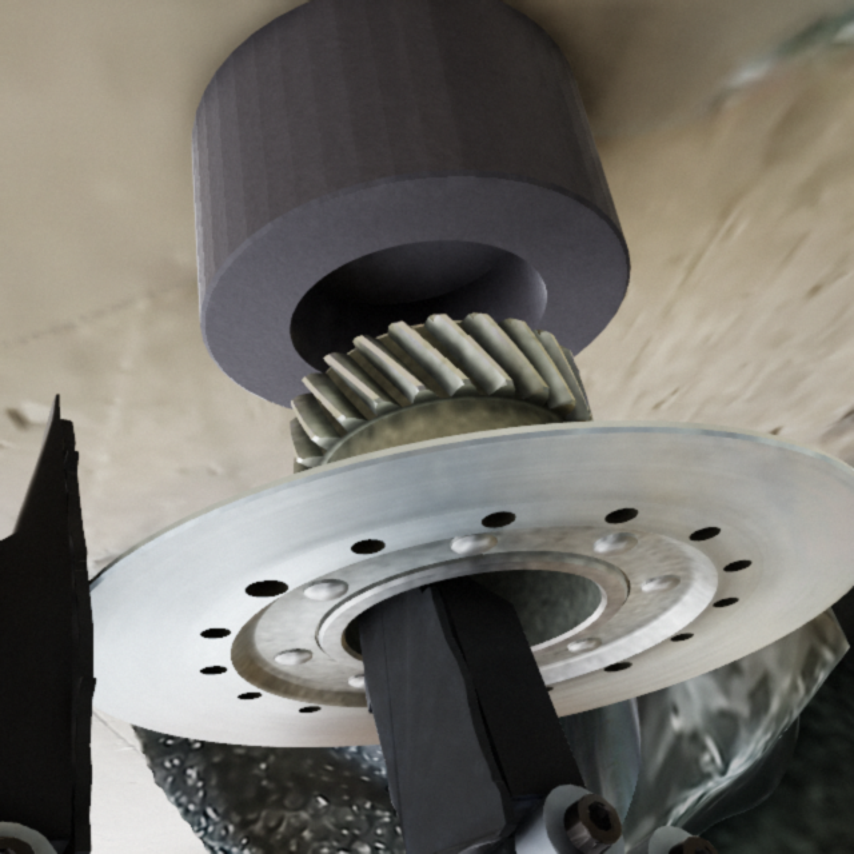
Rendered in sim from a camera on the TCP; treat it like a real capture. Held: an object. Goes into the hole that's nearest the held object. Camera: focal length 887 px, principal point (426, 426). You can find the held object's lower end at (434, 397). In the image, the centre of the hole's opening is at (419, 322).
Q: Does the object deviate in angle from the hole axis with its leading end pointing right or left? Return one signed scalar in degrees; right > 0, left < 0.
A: 0
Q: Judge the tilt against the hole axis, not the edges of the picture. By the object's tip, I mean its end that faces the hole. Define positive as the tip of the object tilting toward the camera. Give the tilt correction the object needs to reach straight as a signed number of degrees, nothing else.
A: 6
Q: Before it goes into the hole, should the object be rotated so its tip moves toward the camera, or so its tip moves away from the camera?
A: It should be rotated so its tip moves toward the camera.
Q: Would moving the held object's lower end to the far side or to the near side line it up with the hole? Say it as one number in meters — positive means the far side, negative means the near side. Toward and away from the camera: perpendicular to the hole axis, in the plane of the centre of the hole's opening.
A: 0.0126
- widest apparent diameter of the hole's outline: 260 px
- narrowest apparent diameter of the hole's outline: 140 px
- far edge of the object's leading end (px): (446, 464)
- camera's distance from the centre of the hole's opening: 16.8 cm
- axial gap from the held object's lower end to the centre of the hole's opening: 0.0227 m
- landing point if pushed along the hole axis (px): (414, 284)
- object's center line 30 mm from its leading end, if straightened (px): (465, 572)
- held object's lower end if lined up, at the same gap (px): (438, 429)
